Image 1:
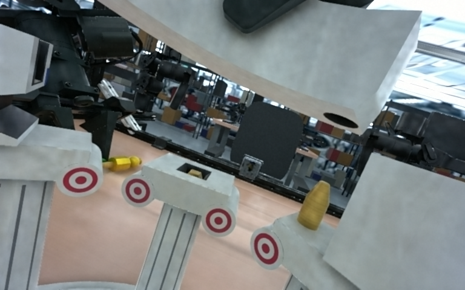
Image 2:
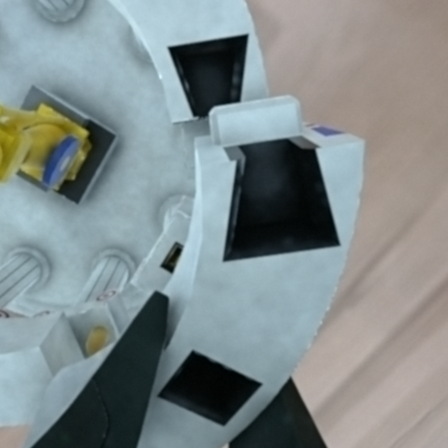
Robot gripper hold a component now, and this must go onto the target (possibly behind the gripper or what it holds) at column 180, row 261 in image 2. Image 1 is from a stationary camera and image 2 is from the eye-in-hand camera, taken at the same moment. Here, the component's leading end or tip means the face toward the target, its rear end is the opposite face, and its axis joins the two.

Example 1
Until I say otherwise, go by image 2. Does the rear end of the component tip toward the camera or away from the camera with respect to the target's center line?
away

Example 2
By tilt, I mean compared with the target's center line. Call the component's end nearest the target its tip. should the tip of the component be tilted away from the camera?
yes

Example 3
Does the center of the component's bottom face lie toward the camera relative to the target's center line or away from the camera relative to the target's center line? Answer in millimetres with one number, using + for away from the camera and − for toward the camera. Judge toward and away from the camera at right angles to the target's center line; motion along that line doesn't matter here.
-2.0

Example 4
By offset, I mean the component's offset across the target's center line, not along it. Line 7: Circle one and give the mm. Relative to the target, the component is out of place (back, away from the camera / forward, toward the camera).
Forward, toward the camera, 2.0 mm

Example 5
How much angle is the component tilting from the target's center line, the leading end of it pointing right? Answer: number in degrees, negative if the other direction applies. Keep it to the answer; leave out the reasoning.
0
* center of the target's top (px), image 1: (195, 170)
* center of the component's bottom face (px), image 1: (223, 64)
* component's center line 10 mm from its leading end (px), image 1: (236, 38)
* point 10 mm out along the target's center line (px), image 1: (202, 147)
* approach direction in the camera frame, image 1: [-0.32, 0.93, 0.16]
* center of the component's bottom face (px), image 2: (180, 299)
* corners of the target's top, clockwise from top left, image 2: (177, 210), (229, 241), (184, 310), (133, 281)
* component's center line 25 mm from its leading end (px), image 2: (181, 360)
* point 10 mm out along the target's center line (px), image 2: (180, 270)
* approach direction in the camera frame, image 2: [0.00, -0.26, 0.97]
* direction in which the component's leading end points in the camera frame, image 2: [0.00, -0.42, 0.91]
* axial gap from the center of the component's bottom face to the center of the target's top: 41.3 mm
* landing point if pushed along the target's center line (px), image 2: (181, 256)
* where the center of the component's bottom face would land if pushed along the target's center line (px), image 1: (190, 169)
